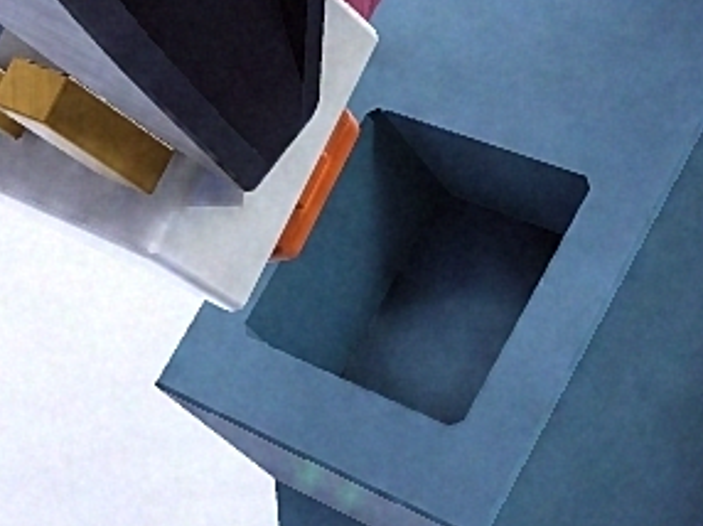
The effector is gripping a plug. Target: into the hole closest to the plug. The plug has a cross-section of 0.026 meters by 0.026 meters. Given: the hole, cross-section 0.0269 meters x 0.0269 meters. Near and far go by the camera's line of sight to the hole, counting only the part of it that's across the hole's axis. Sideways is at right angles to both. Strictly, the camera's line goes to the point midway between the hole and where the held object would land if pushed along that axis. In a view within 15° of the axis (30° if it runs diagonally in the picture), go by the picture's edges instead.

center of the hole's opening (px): (412, 257)
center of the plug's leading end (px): (239, 159)
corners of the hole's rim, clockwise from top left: (371, 104), (595, 179), (458, 430), (238, 332)
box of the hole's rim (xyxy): [238, 104, 595, 430]
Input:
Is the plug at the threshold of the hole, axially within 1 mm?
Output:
no
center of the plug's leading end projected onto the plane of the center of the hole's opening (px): (347, 270)
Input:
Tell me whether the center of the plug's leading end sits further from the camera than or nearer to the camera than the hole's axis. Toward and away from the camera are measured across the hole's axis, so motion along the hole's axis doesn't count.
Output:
further
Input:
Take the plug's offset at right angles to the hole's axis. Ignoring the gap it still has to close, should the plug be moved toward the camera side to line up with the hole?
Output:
Yes
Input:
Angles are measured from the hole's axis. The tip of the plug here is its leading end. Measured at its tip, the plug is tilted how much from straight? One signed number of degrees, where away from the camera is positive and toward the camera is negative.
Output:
+3°
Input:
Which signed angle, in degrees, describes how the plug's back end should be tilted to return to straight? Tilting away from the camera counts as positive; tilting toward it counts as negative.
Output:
+3°
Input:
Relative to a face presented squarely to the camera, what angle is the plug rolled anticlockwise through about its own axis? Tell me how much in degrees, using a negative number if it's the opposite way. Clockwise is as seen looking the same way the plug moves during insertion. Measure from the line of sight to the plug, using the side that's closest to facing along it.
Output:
12
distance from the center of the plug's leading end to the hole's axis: 7 mm
